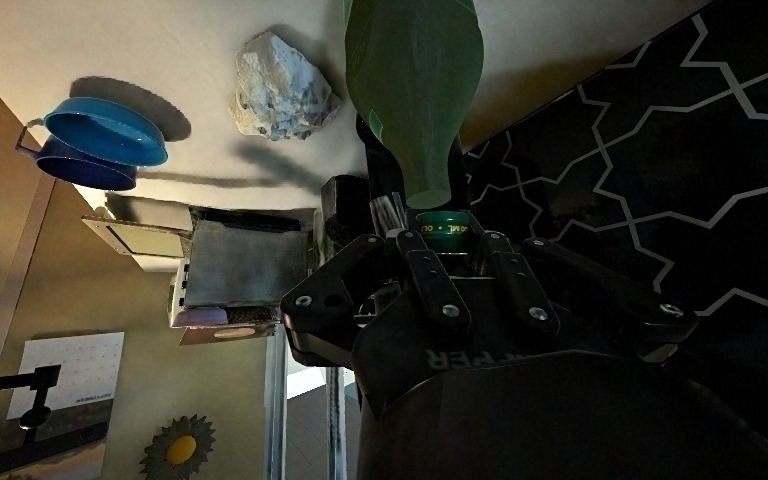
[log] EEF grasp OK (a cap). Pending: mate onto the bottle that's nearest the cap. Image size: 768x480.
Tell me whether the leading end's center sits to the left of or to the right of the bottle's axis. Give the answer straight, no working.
Right
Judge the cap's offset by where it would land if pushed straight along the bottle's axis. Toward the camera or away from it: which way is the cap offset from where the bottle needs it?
Away
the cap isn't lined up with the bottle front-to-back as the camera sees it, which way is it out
back, away from the camera
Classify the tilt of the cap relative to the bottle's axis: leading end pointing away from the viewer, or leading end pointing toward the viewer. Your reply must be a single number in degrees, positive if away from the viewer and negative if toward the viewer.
-10
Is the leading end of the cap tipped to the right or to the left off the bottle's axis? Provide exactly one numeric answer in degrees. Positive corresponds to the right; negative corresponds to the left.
8
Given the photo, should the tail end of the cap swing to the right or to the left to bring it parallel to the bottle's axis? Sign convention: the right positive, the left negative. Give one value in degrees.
8
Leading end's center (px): (441, 215)
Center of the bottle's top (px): (428, 200)
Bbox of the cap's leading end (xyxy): [415, 210, 468, 219]
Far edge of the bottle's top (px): (430, 208)
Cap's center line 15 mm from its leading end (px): (441, 240)
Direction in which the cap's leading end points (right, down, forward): [0.02, -1.00, 0.07]
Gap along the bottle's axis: 5.2 mm
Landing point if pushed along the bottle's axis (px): (440, 207)
